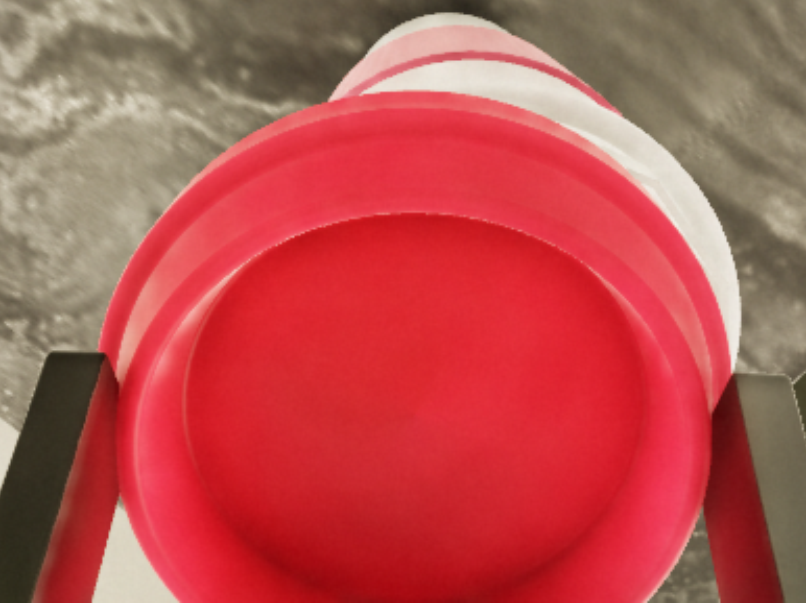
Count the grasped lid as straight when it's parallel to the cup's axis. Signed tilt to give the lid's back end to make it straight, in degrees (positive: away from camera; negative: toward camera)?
-2°
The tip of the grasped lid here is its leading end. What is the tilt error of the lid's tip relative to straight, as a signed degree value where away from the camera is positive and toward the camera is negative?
-2°
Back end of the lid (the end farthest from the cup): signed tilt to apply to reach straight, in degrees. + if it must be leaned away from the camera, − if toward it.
-2°
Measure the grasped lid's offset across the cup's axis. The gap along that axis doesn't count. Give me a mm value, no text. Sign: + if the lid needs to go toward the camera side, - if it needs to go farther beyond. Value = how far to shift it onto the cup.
-5.2
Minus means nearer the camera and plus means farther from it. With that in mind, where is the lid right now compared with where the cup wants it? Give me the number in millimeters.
-5.2 mm
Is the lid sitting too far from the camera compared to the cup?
No
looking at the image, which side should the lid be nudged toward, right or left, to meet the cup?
right
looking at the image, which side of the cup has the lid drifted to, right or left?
left
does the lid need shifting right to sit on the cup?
yes
